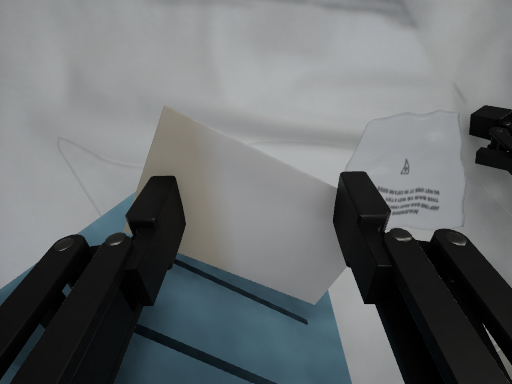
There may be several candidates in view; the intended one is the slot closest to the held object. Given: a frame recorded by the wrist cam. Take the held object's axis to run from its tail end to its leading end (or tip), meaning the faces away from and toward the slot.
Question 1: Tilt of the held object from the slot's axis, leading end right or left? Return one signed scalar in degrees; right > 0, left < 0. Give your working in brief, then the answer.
Leading end at [225, 270]
30 mm back along its center line: [263, 204]
If it were straight, that would be at [265, 202]
The difference has a component of 0.1 px left
At about 3.19 px/mm, that's 0.1 / 3.19 = 0.0 mm
Its tail end leans asin(0.0 / 30) = 0° that way
Final answer: 0

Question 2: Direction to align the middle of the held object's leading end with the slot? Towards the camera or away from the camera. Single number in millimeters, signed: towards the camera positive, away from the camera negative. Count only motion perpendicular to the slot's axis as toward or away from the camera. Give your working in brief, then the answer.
Leading end at [225, 270], slot at [224, 283]
Gap along the axis ≈ 10.6 mm
Pushed straight in, it lands at [213, 290]
Its miss has a component of 11.3 px towards the camera
Scale that way ≈ 1.85 px/mm
Offset = 11.3 / 1.85 = 6.1 mm
Final answer: -6.1

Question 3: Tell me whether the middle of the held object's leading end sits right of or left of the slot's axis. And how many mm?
2.1 mm left

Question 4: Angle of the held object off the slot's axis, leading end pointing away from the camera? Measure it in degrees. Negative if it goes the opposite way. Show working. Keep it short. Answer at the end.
If it were straight, the held object would be seen about 52° from end-on
It's seen about 49° from end-on
Its tail end leans 52 - 49 = 3° towards the camera, so its leading end points away from the camera
Final answer: 3

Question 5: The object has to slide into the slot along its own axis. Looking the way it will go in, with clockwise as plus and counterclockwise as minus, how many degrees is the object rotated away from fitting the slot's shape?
-5°

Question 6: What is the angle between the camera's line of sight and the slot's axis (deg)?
50

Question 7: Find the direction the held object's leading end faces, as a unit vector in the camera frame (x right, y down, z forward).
[-0.44, 0.80, 0.41]
